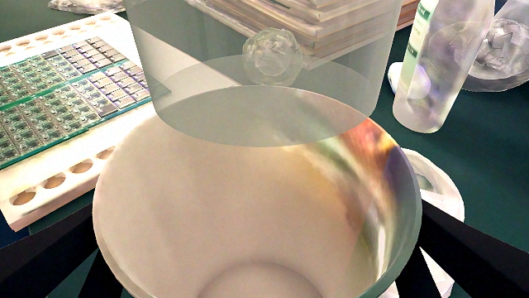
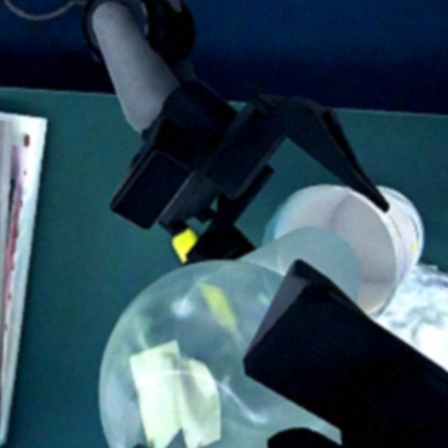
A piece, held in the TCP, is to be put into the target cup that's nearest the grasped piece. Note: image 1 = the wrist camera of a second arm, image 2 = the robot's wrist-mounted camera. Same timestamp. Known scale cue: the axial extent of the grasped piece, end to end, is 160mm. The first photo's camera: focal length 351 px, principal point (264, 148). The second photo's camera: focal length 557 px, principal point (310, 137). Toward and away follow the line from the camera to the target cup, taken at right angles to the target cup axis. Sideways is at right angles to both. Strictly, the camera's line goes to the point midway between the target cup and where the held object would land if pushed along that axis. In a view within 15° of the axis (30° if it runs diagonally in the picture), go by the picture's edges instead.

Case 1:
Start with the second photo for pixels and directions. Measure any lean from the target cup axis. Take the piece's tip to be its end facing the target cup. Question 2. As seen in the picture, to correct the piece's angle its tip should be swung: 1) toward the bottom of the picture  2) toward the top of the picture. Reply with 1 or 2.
1
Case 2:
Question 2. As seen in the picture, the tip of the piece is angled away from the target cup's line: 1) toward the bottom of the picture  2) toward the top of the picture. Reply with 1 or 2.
2
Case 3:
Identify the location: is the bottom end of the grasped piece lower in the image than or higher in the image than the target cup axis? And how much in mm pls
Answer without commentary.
Lower, 3.6 mm
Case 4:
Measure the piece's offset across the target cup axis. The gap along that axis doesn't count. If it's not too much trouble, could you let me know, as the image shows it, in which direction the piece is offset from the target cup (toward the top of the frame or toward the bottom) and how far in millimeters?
Toward the bottom of the frame, 3.6 mm
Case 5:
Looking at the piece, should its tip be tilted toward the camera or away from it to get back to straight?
toward
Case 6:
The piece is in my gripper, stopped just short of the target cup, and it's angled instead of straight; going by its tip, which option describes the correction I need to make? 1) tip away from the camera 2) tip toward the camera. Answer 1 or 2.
2
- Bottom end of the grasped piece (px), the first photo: (264, 88)
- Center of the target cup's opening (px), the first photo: (258, 169)
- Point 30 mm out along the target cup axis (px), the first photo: (257, 75)
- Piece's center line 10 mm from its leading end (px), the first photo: (264, 46)
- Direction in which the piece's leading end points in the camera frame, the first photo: [0.01, 0.84, 0.55]
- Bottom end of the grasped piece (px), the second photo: (313, 273)
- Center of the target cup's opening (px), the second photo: (326, 259)
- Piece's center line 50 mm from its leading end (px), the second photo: (290, 304)
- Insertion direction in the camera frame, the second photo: [0.34, 0.04, 0.94]
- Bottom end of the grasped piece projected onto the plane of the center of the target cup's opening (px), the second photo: (328, 265)
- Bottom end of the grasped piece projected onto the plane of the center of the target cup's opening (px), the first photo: (264, 161)
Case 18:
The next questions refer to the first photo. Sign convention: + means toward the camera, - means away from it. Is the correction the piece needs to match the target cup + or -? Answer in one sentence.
The correction is +.
